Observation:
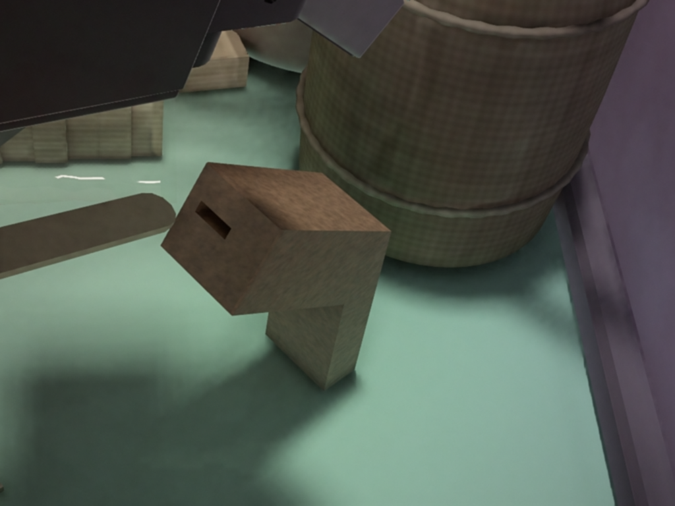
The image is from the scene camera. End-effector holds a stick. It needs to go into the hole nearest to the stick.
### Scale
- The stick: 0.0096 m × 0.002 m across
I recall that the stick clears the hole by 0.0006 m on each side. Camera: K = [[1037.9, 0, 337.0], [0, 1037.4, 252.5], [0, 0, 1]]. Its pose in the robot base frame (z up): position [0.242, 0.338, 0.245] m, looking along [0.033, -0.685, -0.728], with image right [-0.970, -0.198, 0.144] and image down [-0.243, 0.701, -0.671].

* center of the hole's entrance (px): (212, 219)
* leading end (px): (169, 208)
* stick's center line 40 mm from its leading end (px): (13, 249)
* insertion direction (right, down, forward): [0.53, -0.01, 0.85]
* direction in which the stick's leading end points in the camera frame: [0.59, -0.22, 0.77]
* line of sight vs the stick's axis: 47°
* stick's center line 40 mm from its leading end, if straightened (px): (21, 202)
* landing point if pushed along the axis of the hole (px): (210, 209)
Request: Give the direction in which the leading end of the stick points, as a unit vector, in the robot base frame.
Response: [-0.50, -0.80, -0.33]
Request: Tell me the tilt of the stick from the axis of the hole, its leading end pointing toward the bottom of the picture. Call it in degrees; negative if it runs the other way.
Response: -12
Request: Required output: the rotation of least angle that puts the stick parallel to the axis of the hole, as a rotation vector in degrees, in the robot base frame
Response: [11, -6, -3]
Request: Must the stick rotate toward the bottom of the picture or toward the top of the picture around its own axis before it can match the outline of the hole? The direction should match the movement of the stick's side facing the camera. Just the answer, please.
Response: up
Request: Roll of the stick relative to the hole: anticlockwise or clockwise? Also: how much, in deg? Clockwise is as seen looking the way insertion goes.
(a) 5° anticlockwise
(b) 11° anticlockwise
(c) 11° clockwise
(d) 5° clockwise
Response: c
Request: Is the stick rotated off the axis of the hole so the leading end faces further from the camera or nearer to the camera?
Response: nearer
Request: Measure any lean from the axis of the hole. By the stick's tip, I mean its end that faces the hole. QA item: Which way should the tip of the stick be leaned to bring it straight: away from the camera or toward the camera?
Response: The tip should be leaned 5° away from the camera.
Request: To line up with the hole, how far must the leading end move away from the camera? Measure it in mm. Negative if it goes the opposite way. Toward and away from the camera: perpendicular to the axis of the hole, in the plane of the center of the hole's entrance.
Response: -0.7
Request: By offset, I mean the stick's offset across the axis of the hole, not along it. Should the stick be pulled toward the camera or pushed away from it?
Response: pulled
